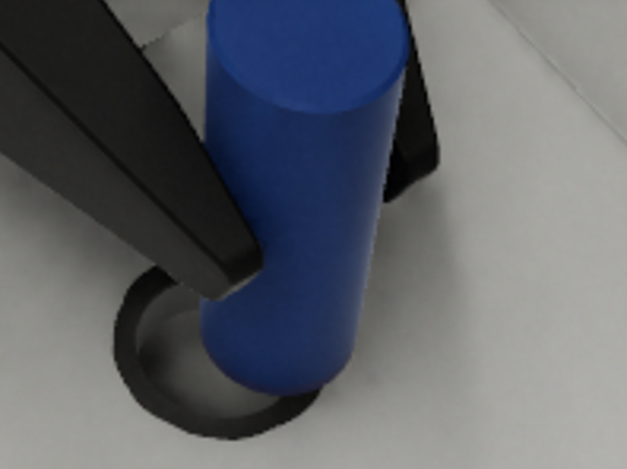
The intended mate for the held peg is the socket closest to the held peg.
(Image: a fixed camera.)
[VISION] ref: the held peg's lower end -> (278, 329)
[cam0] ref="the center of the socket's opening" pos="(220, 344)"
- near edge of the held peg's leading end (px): (268, 397)
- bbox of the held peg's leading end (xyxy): [199, 263, 355, 398]
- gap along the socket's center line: 1.4 mm
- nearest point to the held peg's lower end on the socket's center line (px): (221, 338)
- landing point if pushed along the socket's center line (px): (277, 336)
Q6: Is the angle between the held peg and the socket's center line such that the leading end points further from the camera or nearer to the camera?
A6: nearer
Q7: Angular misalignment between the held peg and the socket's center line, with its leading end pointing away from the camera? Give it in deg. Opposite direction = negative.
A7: -2
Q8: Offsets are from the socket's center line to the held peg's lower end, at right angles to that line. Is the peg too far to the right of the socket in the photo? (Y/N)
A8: Y
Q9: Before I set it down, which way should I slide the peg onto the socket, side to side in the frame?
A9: Left
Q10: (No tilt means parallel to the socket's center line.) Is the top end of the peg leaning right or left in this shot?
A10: Left.
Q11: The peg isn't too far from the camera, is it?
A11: Yes, it is.
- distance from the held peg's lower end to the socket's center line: 6.0 mm
